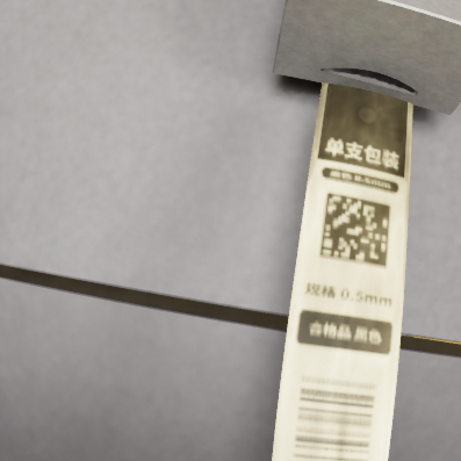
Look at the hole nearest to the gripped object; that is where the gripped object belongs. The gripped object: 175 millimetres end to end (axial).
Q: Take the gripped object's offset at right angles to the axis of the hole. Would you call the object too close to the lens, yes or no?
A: Yes
